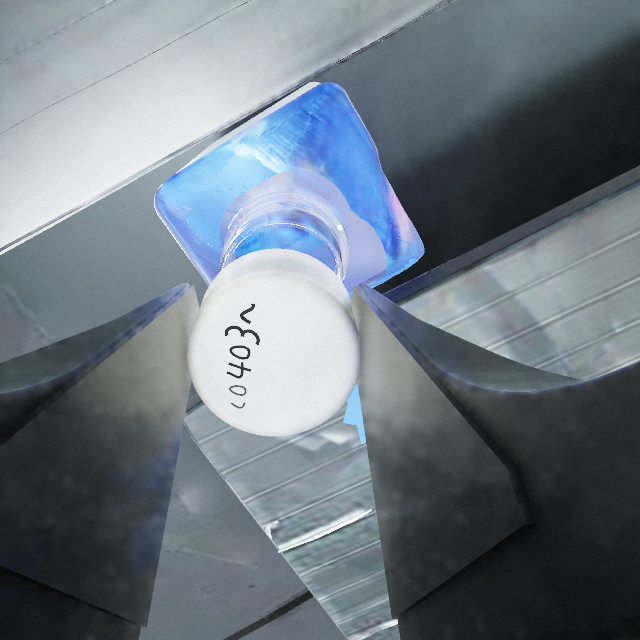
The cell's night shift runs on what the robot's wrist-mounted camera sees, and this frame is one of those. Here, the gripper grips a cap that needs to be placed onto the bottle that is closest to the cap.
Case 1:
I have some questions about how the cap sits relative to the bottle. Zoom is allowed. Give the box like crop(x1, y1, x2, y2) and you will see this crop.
crop(100, 160, 420, 480)
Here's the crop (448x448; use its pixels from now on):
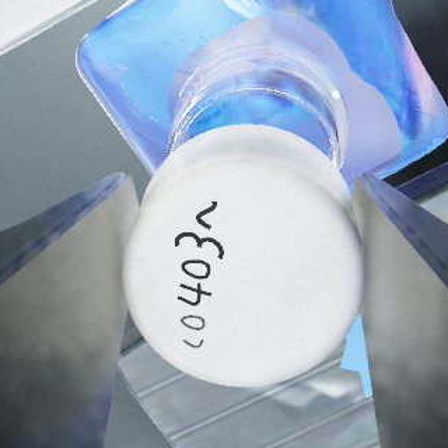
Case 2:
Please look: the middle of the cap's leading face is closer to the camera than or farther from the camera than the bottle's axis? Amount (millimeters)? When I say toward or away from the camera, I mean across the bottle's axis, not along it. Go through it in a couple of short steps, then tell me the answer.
Leading end at x=248, y=230, bottle at x=253, y=170
Gap along the axis ≈ 6.0 mm
Pushed straight on, it lands at x=249, y=217
Its miss has a component of 47.7 px farther from the camera
Scale that way ≈ 4.8 px/mm
Offset = 47.7 / 4.8 = 9.9 mm
So: Farther, 9.9 mm
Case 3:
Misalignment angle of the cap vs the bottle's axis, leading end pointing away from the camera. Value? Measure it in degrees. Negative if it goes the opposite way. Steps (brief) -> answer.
If it were straight, the cap would be seen about 25° from end-on
It's seen about 18° from end-on
Its tail end leans 25 - 18 = 7° closer to the camera, so its leading end points farther from the camera
So: 7
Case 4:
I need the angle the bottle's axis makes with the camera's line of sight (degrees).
20°
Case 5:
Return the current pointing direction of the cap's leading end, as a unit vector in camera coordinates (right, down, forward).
[-0.05, -0.30, 0.95]
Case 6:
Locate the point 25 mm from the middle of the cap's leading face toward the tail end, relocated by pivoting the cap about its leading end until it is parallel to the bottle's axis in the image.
x=243, y=296
